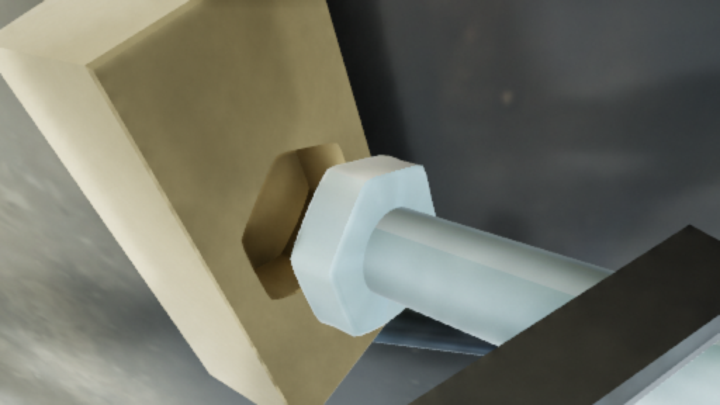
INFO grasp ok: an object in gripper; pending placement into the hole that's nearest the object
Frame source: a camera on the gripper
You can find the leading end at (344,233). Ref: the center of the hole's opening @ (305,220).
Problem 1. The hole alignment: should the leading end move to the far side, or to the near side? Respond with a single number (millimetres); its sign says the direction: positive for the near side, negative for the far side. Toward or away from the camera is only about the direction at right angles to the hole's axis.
-15.7
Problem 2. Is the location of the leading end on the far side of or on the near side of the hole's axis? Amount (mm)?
near side, 15.7 mm
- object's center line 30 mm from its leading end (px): (473,280)
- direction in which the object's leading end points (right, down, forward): [-0.76, -0.24, 0.60]
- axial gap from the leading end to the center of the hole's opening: 24.2 mm
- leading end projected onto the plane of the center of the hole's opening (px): (263,204)
